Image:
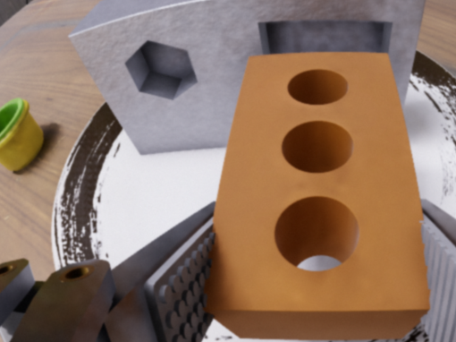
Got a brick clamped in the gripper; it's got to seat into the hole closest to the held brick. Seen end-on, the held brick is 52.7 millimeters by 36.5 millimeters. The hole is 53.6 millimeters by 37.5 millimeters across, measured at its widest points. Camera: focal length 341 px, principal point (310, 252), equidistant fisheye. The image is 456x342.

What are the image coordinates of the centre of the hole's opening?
(325, 56)

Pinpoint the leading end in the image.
(319, 88)

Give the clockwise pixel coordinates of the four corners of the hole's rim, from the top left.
(257, 22), (392, 21), (382, 90), (268, 90)

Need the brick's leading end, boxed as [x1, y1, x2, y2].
[249, 52, 387, 121]

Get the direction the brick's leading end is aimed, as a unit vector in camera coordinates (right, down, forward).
[0.02, -0.91, 0.42]

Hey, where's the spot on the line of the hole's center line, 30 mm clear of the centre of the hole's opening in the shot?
(326, 99)

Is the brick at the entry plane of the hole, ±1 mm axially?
No

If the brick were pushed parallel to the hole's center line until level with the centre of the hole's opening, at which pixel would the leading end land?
(319, 67)

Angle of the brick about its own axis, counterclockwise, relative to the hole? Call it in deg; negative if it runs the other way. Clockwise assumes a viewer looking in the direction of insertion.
1

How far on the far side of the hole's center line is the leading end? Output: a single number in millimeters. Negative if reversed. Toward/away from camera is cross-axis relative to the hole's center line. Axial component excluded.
6.2

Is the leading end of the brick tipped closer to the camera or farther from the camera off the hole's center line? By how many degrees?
Farther, 1°
